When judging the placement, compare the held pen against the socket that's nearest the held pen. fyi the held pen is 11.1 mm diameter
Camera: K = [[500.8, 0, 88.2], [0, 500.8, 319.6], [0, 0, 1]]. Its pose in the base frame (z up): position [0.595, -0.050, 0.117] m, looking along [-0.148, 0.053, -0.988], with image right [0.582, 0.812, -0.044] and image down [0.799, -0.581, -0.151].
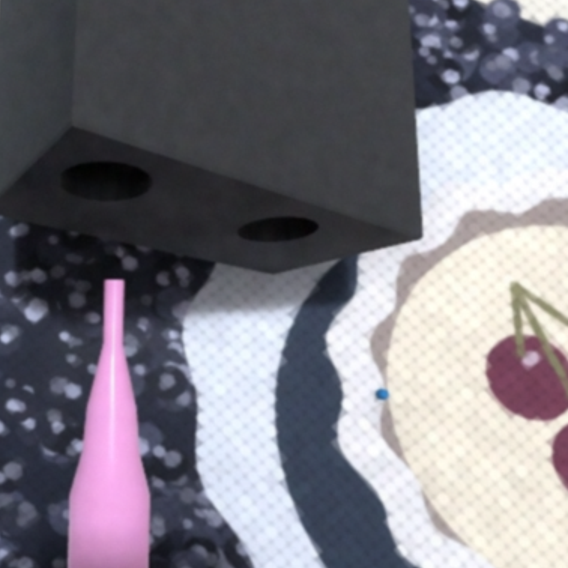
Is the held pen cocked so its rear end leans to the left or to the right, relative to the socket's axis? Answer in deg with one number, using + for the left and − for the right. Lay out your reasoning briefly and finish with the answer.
Leading end at (114, 280)
30 mm back along its center line: (110, 494)
If it were straight, that would be at (106, 500)
The difference has a component of 3.4 px to the right
At about 7.34 px/mm, that's 3.4 / 7.34 = 0.5 mm
Its rear end leans asin(0.5 / 30) = 1° that way, so its leading end points to the left
So: -1

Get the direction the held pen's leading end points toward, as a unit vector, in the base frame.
[-0.79, 0.60, 0.10]

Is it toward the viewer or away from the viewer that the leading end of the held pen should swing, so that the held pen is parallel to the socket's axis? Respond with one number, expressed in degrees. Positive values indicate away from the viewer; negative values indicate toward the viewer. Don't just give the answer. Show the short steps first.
If it were straight, the held pen would be seen about 77° from end-on
It's seen about 83° from end-on
Its rear end leans 83 - 77 = 6° away from the viewer, so its leading end points toward the viewer
So: 6

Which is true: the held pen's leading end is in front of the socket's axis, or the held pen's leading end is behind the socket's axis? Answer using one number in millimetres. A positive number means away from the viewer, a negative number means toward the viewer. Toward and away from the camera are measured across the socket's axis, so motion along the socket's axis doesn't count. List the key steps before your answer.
Leading end at (114, 280), socket at (105, 183)
Gap along the axis ≈ 13.3 mm
Pushed straight in, it lands at (117, 192)
Its miss has a component of 8.8 px away from the viewer
Scale that way ≈ 2.87 px/mm
Offset = 8.8 / 2.87 = 3.1 mm
So: 3.1

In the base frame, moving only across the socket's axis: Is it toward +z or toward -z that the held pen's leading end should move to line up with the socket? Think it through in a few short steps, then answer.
Move to the right ≈ -1.7 mm, along [0.62, 0.79, -0.01]
Move away from the viewer ≈ -3.1 mm, along [-0.01, -0.01, -1.00]
z: -1.7 × -0.01 + -3.1 × -1.0 = 3.1 mm
So: +z

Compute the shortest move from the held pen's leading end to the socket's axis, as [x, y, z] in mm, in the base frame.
[-1.1, -1.3, 3.1]
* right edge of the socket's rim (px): (152, 184)
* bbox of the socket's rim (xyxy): [58, 161, 152, 201]
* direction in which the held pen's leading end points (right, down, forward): [0.02, -1.00, 0.05]
